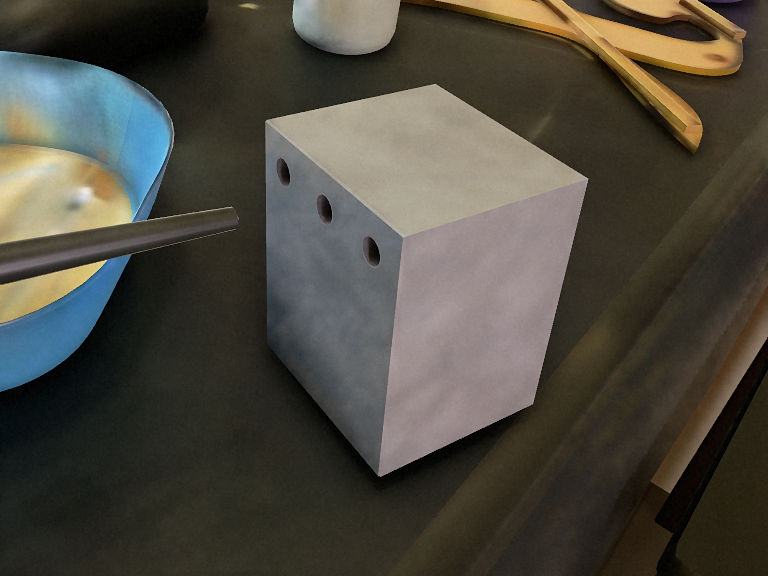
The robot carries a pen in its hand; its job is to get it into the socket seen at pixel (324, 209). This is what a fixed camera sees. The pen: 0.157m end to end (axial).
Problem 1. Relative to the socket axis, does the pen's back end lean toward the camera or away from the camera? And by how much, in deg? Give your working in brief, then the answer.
Leading end at x=238, y=217
30 mm back along its center line: x=64, y=251
If it were straight, that would be at x=65, y=264
The difference has a component of 2.1 px toward the camera
At about 1.23 px/mm, that's 2.1 / 1.23 = 1.7 mm
Its back end leans asin(1.7 / 30) = 3° that way, so its leading end points away from the camera
So: Toward, 3°

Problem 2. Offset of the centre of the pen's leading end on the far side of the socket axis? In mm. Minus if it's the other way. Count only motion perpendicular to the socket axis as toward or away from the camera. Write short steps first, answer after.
Leading end at x=238, y=217, socket at x=324, y=209
Gap along the axis ≈ 20.4 mm
Pushed straight in, it lands at x=337, y=190
Its miss has a component of 17.8 px toward the camera
Scale that way ≈ 2.45 px/mm
Offset = 17.8 / 2.45 = 7.3 mm
So: -7.3

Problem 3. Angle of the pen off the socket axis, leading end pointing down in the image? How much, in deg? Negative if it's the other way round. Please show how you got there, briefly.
Leading end at x=238, y=217
30 mm back along its center line: x=64, y=251
If it were straight, that would be at x=65, y=264
The difference has a component of 12.3 px up in the image
At about 6.46 px/mm, that's 12.3 / 6.46 = 1.9 mm
Its back end leans asin(1.9 / 30) = 4° that way, so its leading end points down in the image
So: 4

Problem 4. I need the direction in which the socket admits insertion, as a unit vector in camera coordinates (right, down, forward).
[0.82, -0.29, 0.49]

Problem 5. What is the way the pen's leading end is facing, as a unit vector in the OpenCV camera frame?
[0.81, -0.22, 0.55]

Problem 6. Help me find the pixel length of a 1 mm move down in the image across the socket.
5.2

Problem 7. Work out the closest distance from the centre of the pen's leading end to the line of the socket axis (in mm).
7.8 mm
